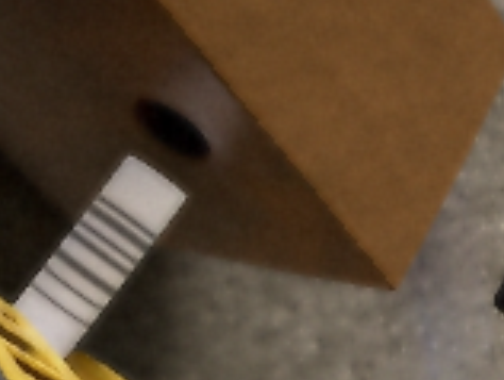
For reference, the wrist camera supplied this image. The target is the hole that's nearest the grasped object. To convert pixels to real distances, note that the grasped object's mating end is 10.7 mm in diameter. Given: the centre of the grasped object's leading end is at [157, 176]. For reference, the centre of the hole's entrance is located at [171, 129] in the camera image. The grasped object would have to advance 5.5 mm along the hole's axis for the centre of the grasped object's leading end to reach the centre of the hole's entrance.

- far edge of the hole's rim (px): [161, 143]
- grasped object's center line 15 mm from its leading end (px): [97, 256]
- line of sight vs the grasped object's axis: 85°
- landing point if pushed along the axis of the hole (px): [177, 148]
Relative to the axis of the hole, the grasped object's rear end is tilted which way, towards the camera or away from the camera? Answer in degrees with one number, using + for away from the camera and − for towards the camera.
15
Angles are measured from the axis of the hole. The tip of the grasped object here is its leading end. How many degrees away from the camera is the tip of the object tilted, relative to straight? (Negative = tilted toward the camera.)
-15°
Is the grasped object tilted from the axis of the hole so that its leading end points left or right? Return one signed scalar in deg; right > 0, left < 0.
1
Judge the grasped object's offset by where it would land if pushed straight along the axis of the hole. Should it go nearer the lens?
Yes
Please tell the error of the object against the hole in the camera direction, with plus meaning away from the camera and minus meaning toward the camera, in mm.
+4.7 mm
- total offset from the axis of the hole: 5.3 mm
